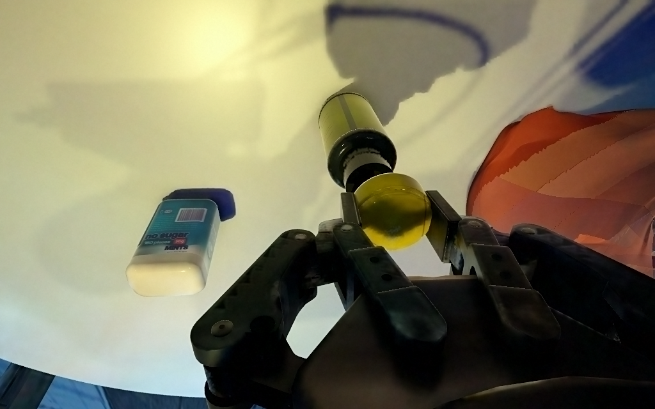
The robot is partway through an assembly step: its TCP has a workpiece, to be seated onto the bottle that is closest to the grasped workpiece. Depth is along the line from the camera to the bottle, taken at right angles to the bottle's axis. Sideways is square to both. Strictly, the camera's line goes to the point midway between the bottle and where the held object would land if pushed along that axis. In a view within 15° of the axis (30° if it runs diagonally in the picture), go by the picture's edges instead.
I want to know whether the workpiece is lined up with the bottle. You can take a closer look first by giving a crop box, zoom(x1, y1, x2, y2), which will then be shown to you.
zoom(280, 80, 450, 250)
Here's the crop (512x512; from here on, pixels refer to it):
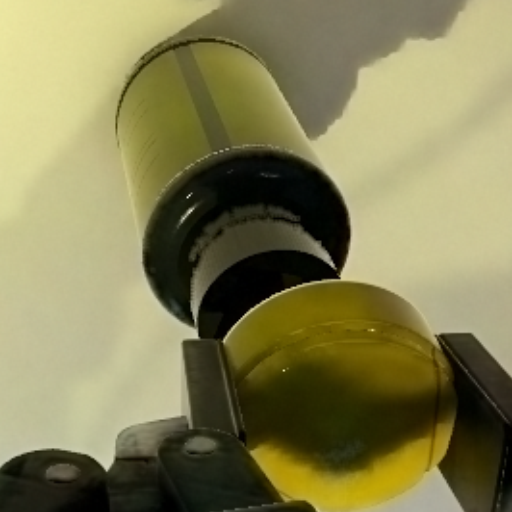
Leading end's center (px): [323, 372]
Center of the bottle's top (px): [271, 315]
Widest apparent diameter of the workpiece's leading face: 226 px
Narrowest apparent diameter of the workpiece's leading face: 167 px
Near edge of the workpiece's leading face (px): [291, 287]
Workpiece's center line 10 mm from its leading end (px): [333, 409]
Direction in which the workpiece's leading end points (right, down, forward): [-0.03, -0.64, 0.77]
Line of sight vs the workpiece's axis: 41.3 degrees
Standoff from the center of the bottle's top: 33.0 mm
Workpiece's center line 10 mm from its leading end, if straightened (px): [338, 407]
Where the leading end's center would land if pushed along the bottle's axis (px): [282, 274]

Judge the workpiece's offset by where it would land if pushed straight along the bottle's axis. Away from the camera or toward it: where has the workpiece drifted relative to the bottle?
Toward it

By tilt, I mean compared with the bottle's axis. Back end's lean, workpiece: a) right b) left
b

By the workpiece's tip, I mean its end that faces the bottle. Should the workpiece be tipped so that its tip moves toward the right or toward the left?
Its tip should move toward the left.
